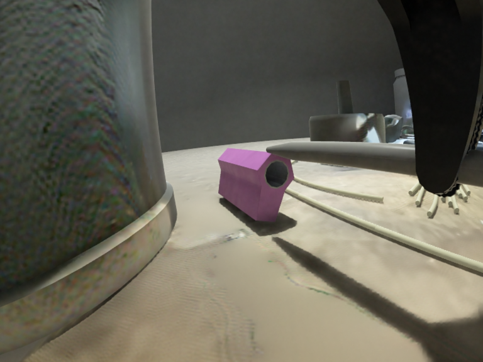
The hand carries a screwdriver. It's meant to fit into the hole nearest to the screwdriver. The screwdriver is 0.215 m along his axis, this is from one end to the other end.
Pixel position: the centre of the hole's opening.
(277,174)
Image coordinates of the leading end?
(268,149)
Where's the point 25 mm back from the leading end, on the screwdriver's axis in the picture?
(314,152)
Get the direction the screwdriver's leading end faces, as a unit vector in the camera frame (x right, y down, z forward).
[-0.42, -0.14, 0.90]
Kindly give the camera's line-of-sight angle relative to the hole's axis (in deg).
33 degrees
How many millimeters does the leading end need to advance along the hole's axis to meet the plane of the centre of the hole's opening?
1 mm
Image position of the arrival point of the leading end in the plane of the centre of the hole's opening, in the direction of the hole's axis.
(267,149)
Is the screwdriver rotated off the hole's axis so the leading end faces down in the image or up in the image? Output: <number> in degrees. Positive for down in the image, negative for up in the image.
2
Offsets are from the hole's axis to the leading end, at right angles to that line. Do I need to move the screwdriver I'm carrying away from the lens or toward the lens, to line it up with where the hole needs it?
I need to move it away from the lens.
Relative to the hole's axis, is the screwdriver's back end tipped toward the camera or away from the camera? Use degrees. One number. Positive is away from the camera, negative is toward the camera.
1
